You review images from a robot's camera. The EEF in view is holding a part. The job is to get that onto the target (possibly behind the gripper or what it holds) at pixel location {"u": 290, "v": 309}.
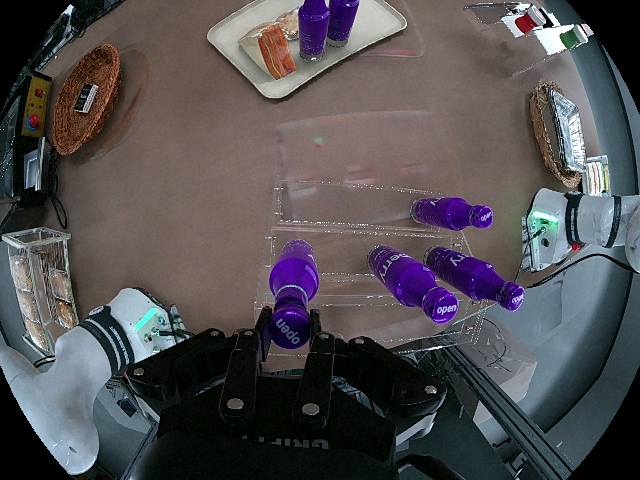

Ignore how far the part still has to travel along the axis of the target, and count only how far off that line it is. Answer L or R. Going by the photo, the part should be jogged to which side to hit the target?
L
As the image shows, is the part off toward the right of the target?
Yes
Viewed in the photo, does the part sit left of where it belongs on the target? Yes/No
No
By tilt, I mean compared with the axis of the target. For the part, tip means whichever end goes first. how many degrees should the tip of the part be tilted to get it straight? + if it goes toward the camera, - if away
+12°
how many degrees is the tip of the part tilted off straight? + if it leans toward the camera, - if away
-12°
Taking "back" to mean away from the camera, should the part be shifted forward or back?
forward
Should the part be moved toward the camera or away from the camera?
toward the camera
